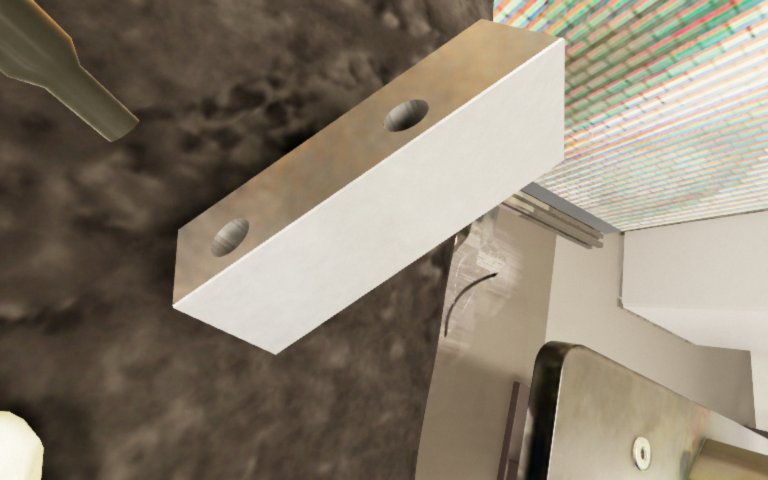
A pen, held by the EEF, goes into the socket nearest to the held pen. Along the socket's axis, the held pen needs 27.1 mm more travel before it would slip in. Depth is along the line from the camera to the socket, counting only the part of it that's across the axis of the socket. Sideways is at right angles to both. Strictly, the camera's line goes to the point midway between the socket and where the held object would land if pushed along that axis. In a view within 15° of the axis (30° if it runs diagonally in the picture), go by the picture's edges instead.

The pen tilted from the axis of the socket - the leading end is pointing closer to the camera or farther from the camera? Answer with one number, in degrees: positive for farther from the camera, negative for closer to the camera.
2
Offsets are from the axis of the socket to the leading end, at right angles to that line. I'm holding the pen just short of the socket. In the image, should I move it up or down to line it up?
down
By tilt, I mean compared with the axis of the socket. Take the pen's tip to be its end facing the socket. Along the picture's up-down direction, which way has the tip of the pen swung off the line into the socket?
Downward
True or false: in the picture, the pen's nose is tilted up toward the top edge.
False
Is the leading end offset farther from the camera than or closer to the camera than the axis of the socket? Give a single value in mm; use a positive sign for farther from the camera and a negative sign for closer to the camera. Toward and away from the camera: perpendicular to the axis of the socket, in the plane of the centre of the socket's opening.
2.0
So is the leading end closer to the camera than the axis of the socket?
no
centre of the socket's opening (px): x=229, y=236
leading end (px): x=124, y=130
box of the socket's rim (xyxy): [210, 217, 249, 257]
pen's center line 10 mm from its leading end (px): x=62, y=76
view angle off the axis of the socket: 62 deg
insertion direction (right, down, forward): [0.40, 0.56, 0.73]
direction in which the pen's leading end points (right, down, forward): [0.35, 0.58, 0.73]
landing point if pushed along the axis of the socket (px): x=237, y=222
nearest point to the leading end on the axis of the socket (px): x=109, y=146
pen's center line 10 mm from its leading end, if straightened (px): x=59, y=78
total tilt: 3 deg
